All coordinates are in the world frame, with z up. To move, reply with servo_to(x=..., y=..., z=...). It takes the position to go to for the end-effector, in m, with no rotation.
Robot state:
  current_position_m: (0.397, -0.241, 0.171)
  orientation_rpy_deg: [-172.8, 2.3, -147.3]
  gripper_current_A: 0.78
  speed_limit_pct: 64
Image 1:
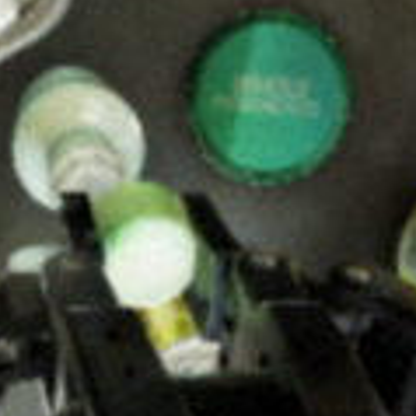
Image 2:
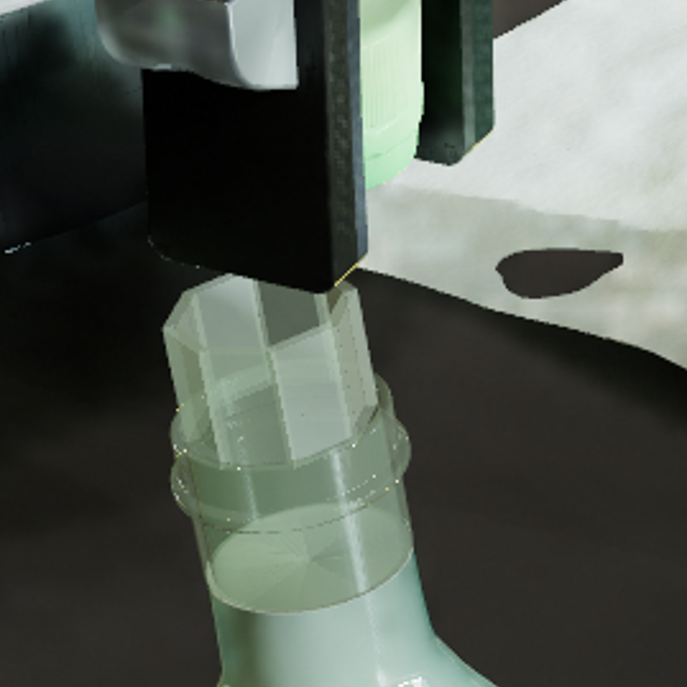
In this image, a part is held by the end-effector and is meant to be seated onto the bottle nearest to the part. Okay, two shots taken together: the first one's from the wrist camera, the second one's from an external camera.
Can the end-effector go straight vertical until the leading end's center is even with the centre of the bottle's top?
servo_to(x=0.397, y=-0.241, z=0.156)
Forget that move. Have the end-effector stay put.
servo_to(x=0.397, y=-0.241, z=0.171)
